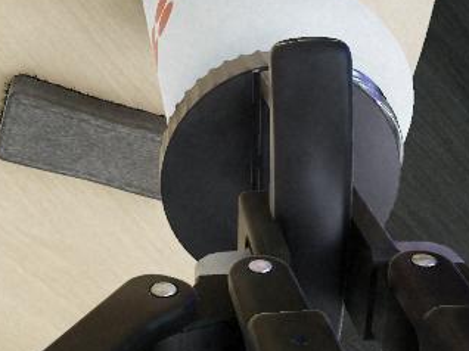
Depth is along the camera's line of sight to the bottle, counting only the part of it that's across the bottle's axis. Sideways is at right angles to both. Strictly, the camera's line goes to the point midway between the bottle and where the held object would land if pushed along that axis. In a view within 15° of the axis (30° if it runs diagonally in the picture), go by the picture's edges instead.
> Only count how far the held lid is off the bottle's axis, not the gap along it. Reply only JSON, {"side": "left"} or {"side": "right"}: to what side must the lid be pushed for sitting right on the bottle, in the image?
{"side": "right"}
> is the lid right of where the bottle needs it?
no
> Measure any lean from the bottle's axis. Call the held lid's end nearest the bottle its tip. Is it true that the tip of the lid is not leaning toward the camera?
Yes
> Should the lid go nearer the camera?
No
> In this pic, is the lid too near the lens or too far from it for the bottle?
Too near
